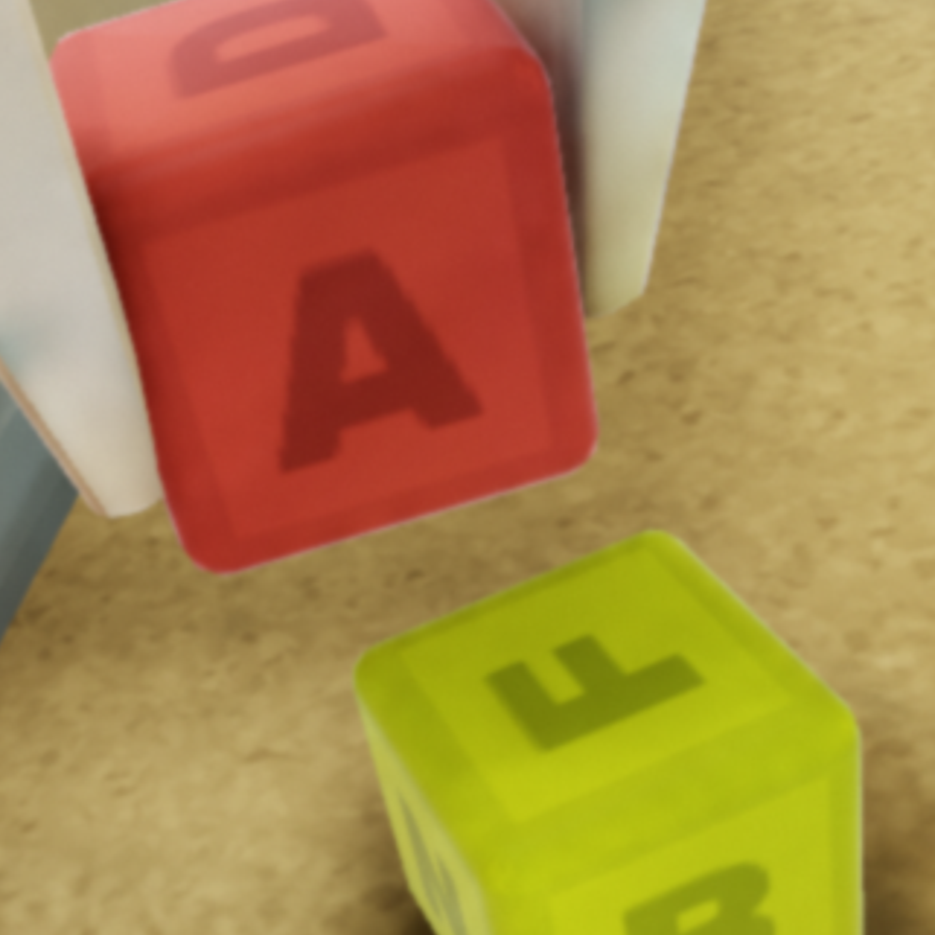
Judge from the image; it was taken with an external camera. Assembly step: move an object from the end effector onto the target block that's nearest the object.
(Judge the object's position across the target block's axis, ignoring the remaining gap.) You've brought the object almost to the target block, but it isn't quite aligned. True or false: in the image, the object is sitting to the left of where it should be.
True

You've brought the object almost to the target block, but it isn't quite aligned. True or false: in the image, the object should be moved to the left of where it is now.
False

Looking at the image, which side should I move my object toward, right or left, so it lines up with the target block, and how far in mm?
Right, 14.2 mm

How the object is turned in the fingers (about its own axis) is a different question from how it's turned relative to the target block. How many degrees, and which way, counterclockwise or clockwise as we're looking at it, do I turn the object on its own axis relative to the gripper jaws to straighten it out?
11 degrees counterclockwise

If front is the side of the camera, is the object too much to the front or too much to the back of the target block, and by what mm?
Too much to the back, 15.6 mm.

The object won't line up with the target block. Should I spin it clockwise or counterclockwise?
Spin it 11° counterclockwise.

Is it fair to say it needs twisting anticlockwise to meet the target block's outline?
Yes
